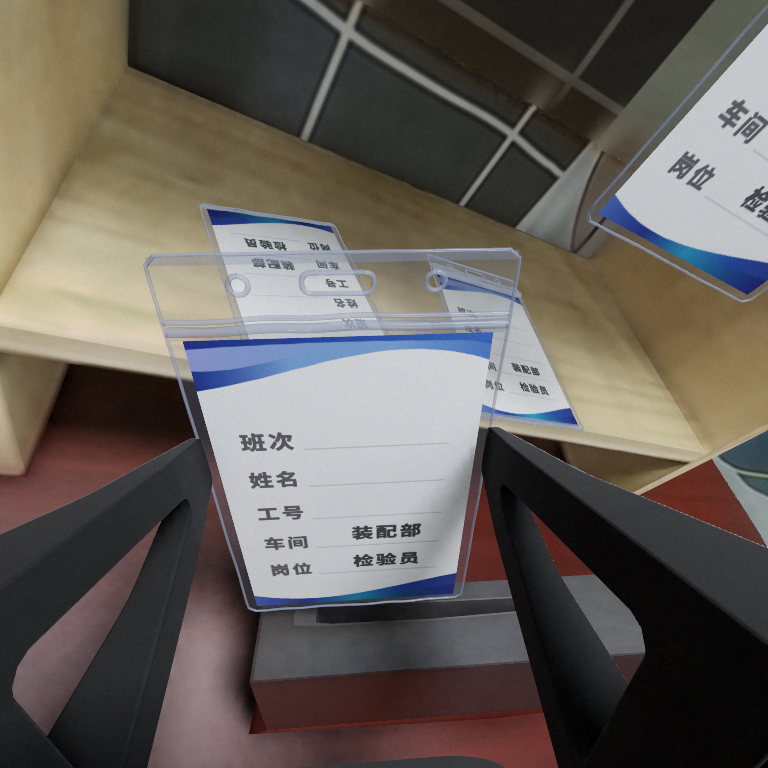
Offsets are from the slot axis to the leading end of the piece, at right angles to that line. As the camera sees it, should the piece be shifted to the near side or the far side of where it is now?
the far side

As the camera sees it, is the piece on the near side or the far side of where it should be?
the near side

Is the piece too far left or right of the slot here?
left

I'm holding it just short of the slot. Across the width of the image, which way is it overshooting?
To the left.
